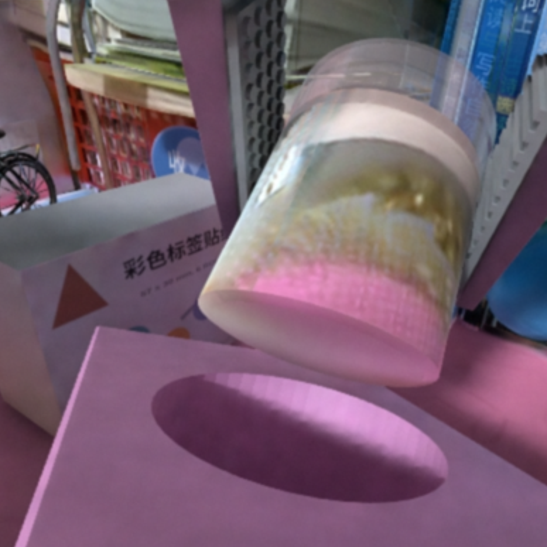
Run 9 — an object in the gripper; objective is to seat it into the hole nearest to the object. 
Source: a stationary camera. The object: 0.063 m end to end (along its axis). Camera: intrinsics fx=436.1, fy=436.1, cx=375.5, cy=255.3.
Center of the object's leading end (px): (314, 350)
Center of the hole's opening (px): (304, 419)
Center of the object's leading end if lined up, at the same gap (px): (319, 358)
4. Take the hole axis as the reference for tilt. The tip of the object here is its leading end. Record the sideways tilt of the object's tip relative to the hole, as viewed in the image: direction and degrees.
Left, 5°
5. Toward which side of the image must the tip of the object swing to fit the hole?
Right
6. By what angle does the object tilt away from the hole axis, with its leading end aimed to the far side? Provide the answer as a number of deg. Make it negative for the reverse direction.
-21
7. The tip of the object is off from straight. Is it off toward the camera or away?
toward
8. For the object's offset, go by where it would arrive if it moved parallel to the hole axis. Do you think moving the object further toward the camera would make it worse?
No
